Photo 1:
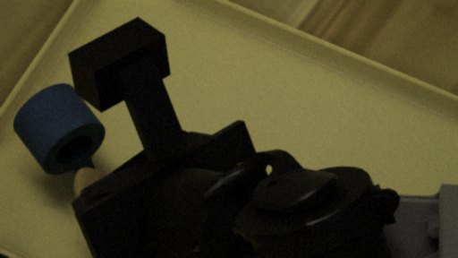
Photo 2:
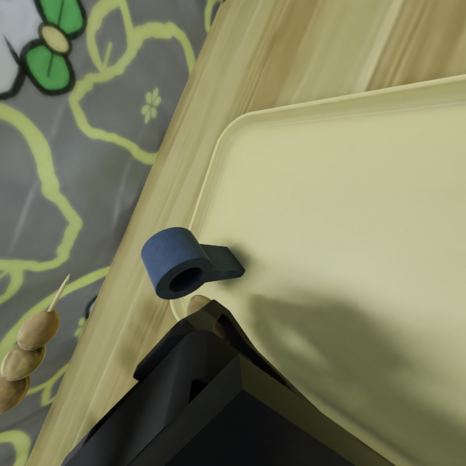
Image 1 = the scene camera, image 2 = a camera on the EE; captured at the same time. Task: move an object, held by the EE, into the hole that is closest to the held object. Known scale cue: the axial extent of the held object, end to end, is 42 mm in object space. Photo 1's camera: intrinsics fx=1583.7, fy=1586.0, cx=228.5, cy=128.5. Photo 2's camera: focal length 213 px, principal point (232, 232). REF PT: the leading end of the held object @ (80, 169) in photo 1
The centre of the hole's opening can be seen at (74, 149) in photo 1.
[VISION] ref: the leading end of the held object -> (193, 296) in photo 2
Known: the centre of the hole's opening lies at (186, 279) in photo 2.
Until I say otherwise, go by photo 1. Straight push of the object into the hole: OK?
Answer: Not yet. Swing the object's rear end 4.5° right, pivoting on its leading end. Move the object 4.1 mm right and 2.0 mm towards the camera. Then guide it straight in.
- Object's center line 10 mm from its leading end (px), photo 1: (89, 183)
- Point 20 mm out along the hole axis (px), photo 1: (94, 175)
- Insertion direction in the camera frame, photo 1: [-0.58, -0.70, 0.41]
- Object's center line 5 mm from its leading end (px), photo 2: (196, 302)
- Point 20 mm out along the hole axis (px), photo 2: (199, 304)
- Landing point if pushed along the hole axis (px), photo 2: (186, 283)
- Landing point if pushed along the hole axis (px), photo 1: (69, 155)
